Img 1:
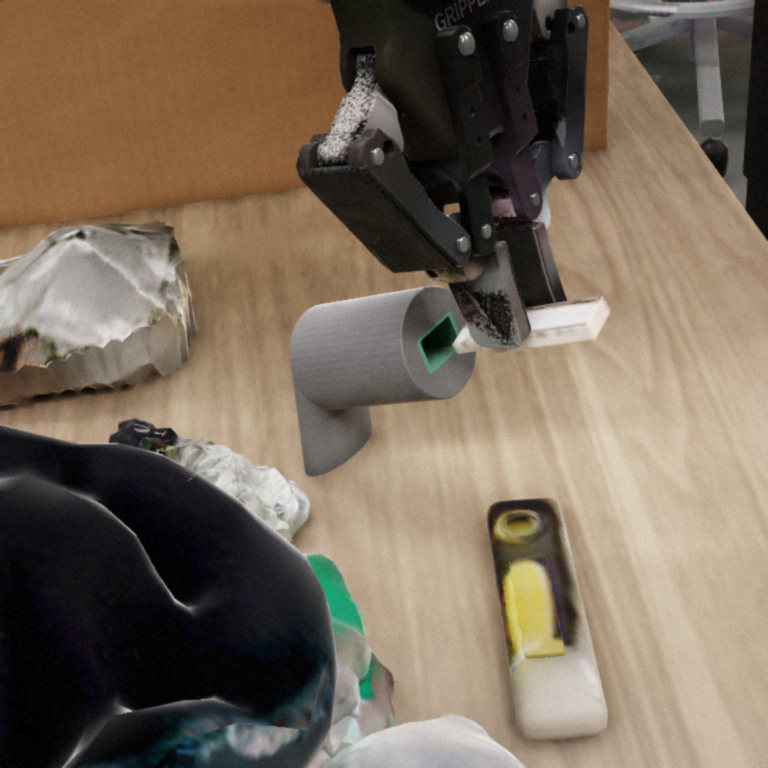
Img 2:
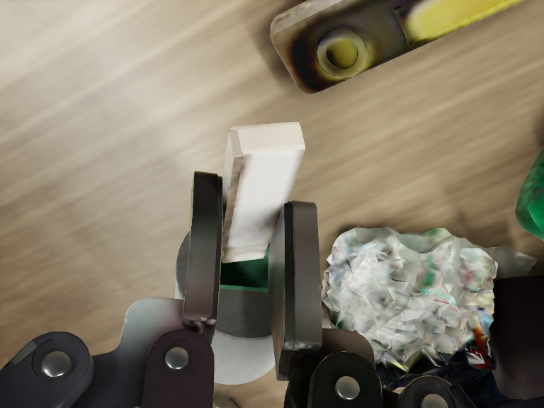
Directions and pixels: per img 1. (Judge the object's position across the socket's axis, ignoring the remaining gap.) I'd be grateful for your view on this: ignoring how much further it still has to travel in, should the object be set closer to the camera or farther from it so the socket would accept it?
closer
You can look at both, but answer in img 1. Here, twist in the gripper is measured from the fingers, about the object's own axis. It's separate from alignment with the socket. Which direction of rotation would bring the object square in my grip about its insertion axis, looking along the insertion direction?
Clockwise
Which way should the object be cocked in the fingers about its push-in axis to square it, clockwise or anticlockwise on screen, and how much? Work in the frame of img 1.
clockwise, 12°
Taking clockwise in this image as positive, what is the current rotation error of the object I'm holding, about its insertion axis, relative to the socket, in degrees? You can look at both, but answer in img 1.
-15°
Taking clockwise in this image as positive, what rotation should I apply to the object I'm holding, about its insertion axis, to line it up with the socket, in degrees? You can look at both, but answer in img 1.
+15°
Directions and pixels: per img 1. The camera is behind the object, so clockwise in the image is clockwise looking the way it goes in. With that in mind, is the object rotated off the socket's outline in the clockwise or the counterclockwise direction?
It's rotated off in the counterclockwise direction.
